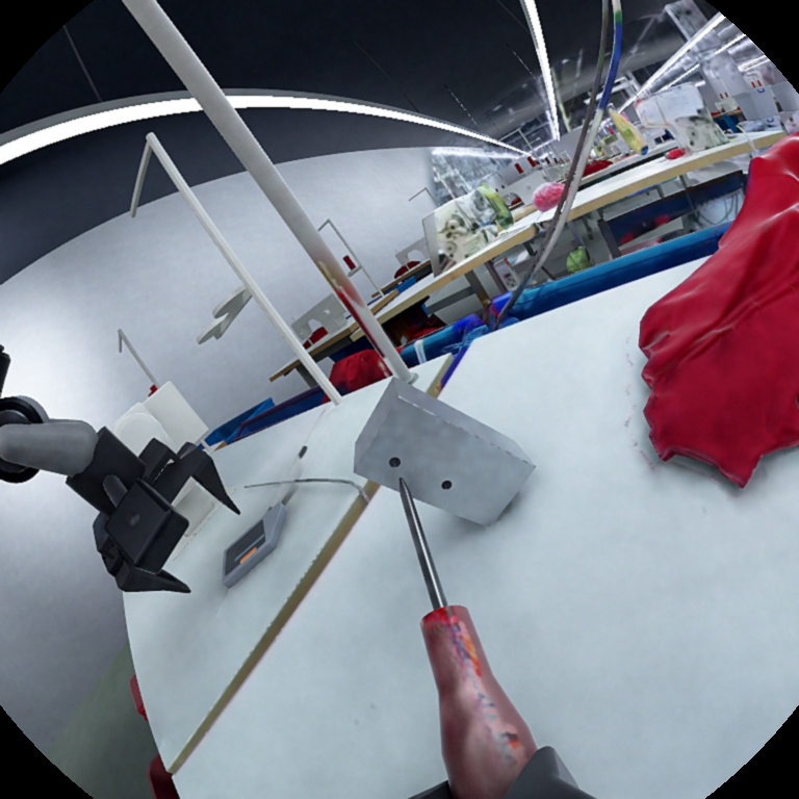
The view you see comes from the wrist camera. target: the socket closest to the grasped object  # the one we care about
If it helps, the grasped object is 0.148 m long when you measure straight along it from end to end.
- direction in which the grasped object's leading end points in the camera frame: [-0.17, -0.38, 0.91]
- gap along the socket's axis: 2.2 mm

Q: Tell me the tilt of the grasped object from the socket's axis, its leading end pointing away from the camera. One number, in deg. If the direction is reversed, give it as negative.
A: -3.5

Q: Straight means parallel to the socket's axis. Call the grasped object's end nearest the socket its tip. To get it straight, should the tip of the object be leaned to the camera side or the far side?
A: Lean it 3.5° to the far side.
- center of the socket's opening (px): (394, 462)

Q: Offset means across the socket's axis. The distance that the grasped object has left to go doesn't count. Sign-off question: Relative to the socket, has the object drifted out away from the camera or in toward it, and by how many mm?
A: Out away from the camera, 8.0 mm

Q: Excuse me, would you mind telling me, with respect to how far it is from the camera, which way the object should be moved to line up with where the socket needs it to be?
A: Nearer the camera
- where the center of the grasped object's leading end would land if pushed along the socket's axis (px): (400, 476)
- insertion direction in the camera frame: [-0.09, -0.33, 0.94]
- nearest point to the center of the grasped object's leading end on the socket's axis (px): (395, 464)
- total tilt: 5.5°
